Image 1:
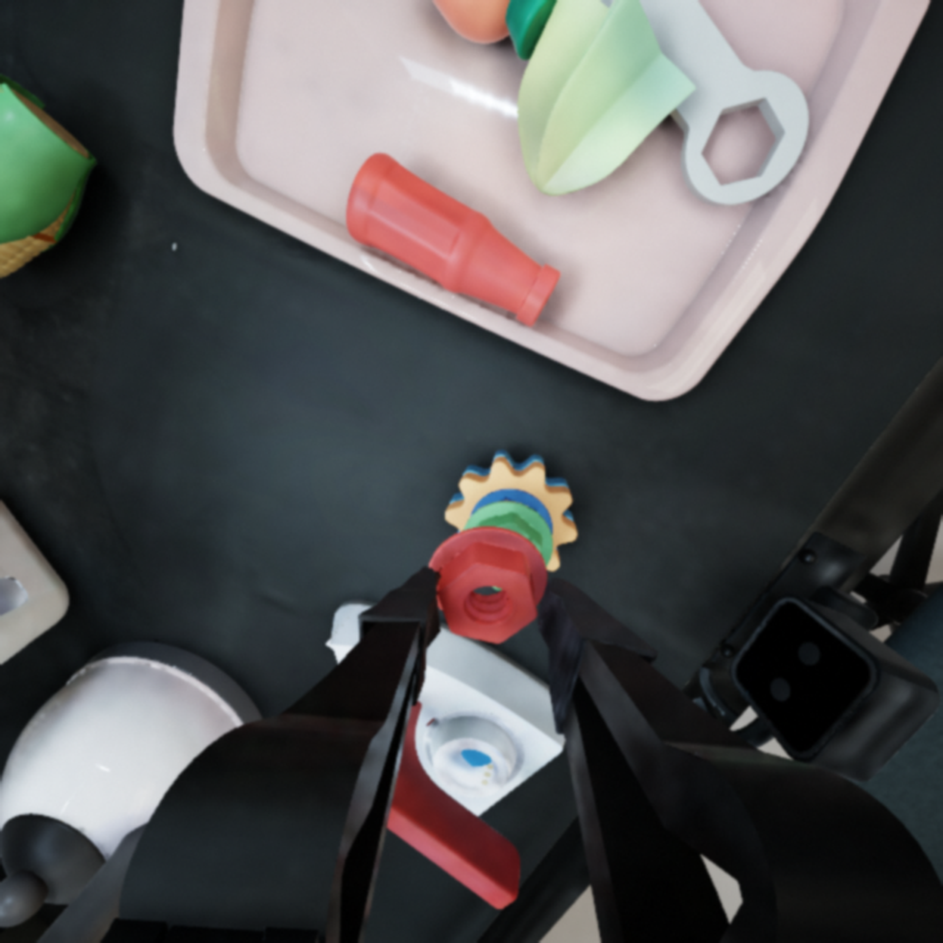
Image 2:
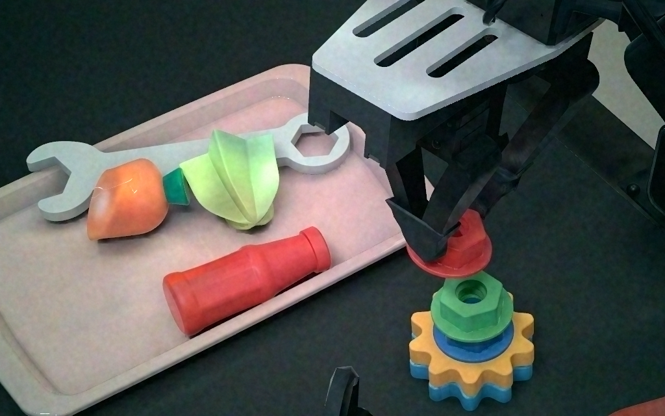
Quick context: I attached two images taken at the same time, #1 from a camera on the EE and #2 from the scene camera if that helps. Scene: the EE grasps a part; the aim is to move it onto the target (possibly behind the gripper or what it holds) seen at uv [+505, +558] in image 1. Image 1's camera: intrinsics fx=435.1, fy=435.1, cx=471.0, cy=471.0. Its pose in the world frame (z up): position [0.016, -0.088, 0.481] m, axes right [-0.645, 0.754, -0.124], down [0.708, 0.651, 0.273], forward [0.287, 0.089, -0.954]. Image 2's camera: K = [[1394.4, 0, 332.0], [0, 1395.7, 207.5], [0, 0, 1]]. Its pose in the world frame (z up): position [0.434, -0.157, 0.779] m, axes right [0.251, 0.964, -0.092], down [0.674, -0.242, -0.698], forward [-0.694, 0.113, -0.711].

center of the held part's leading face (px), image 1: [486, 576]
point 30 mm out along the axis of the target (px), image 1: [500, 607]
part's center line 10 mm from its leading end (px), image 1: [487, 599]
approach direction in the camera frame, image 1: [0.12, -0.27, 0.95]
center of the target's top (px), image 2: [471, 291]
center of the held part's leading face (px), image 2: [448, 247]
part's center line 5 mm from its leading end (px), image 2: [450, 238]
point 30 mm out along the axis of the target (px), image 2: [469, 241]
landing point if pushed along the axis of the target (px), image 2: [450, 290]
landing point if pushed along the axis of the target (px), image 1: [493, 538]
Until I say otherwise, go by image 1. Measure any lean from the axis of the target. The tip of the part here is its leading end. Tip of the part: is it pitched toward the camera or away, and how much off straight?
Toward, 7°
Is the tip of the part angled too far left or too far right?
Too far left
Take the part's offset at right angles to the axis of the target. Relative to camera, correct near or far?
Far
